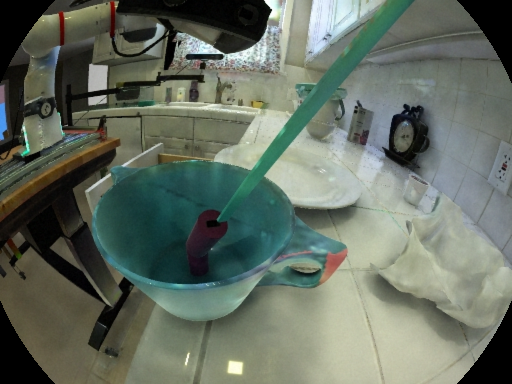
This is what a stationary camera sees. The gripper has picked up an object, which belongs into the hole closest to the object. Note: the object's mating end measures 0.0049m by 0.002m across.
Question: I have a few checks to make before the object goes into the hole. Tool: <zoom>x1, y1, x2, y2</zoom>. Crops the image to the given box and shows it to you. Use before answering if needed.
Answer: <zoom>190, 170, 290, 270</zoom>
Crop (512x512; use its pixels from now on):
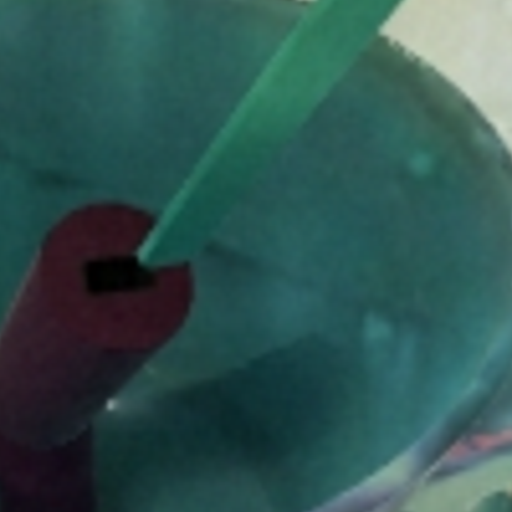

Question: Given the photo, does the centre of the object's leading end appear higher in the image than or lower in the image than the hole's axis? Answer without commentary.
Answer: lower

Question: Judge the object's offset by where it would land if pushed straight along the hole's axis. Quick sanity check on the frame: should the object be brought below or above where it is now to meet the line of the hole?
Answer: Above

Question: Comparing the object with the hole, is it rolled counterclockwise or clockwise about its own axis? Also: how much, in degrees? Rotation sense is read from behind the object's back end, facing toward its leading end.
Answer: counterclockwise, 3°

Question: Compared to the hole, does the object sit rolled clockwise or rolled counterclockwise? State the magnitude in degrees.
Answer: counterclockwise, 3°

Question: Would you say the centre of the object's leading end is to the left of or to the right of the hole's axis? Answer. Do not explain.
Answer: right

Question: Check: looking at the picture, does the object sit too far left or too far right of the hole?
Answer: Too far right

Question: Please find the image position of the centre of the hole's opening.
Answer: (118, 274)

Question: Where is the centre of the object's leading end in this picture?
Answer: (163, 258)

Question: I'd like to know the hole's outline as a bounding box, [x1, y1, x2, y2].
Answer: [82, 255, 154, 294]

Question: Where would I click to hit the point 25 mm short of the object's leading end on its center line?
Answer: (299, 90)

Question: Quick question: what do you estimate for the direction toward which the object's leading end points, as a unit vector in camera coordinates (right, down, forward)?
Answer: [-0.46, 0.51, 0.73]

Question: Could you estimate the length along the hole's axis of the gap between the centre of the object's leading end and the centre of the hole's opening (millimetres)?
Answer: 7 mm

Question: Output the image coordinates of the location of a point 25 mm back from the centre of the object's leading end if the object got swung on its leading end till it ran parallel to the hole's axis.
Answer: (298, 86)
